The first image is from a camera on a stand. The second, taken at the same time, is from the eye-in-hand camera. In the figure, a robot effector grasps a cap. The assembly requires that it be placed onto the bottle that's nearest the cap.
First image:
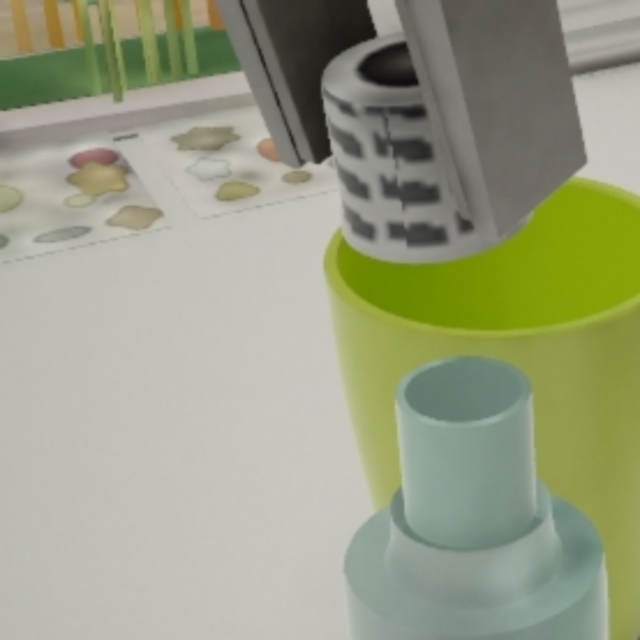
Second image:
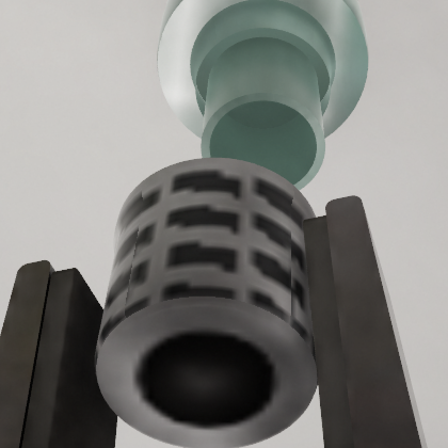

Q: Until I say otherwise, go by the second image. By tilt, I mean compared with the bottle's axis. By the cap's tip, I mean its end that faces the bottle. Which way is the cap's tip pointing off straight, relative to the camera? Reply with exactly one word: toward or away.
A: toward
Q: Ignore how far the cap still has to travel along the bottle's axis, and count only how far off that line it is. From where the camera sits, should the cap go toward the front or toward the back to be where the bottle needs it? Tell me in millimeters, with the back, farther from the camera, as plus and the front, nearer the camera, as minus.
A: +1.0 mm
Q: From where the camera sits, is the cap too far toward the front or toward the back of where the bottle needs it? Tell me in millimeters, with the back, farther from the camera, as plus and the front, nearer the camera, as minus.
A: -1.0 mm
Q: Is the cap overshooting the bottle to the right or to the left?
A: left
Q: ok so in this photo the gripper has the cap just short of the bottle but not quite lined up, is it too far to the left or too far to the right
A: too far to the left
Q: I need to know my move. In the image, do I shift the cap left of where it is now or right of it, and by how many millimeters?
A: Right of it, 6.2 mm
